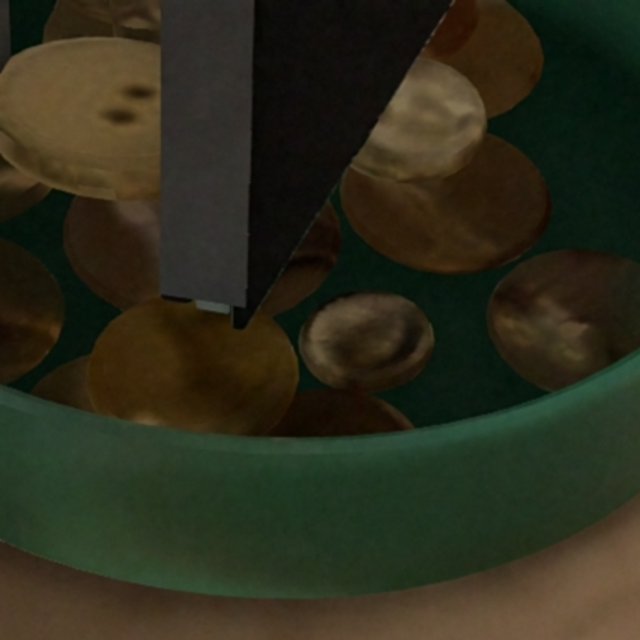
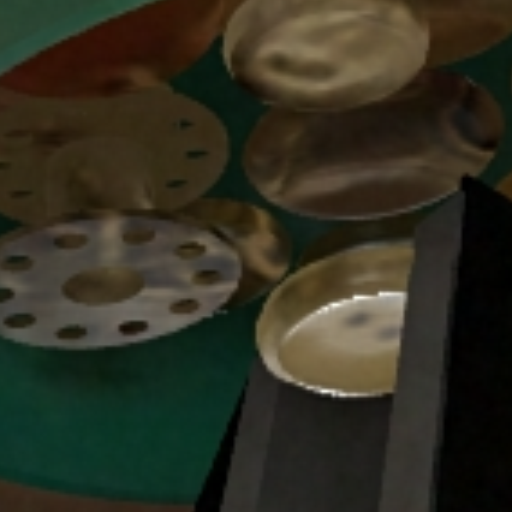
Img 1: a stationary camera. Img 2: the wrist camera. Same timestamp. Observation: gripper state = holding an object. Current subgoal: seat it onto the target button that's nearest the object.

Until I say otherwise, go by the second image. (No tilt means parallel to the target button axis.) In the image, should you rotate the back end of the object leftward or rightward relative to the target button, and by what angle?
Rightward, 4°
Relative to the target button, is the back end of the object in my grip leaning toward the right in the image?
No
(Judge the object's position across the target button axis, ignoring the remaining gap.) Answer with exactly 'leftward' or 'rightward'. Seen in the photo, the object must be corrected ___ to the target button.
rightward
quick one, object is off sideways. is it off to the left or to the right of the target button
to the left
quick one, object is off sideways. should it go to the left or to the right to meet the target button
to the right
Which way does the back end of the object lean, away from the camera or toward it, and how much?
Toward the camera, 4 degrees.
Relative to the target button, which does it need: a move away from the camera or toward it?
toward
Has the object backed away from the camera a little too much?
Yes
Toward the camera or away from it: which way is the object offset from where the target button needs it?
Away
